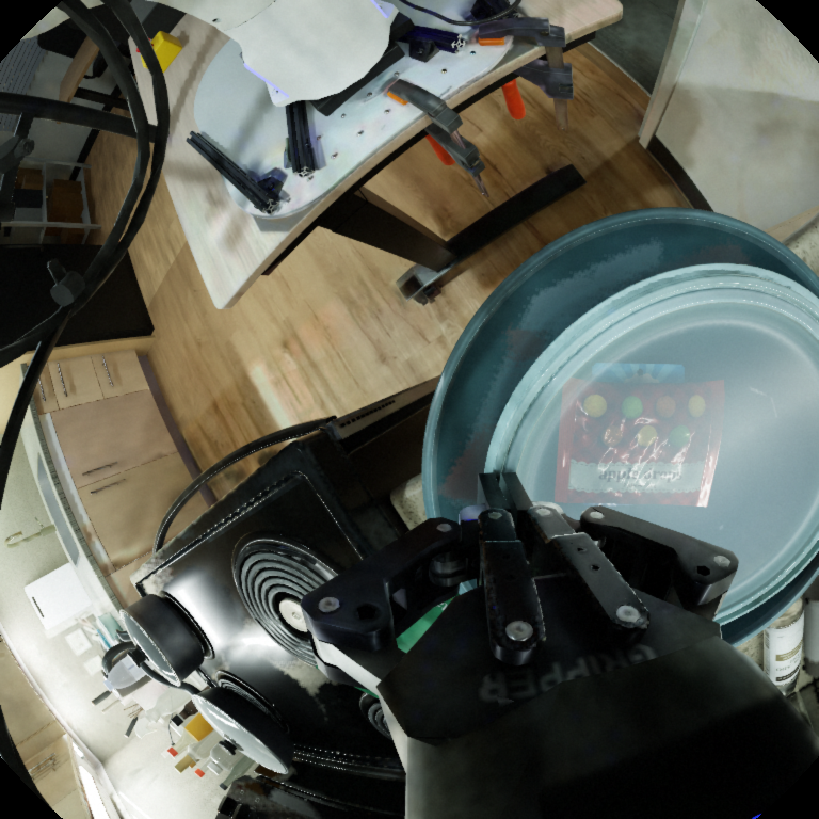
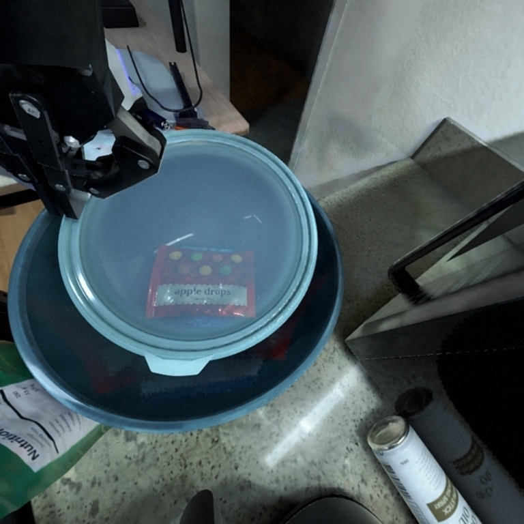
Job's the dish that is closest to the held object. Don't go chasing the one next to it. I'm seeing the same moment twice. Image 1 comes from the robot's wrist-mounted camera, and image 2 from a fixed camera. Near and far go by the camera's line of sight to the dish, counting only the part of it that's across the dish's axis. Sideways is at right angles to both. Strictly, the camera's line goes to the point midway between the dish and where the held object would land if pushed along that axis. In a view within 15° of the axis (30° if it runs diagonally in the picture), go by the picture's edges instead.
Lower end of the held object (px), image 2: (198, 235)
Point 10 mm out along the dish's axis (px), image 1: (687, 501)
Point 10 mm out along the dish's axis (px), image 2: (199, 238)
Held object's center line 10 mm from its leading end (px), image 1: (695, 518)
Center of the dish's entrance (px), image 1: (682, 494)
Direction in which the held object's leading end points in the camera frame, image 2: [-0.15, 0.28, 0.95]
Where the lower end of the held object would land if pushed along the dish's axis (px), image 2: (200, 243)
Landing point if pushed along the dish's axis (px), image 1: (682, 494)
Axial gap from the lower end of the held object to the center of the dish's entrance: 15.0 mm
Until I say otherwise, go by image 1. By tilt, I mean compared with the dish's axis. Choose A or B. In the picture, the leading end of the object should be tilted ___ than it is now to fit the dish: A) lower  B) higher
A
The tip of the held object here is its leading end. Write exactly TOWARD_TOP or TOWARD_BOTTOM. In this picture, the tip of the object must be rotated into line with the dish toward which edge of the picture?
TOWARD_BOTTOM
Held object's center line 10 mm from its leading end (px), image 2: (196, 230)
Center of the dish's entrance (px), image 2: (200, 243)
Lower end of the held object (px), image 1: (690, 506)
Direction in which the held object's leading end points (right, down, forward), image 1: [0.36, -0.38, 0.85]
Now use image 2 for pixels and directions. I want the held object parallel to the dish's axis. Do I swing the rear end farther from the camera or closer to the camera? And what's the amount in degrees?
Farther, 10.3°
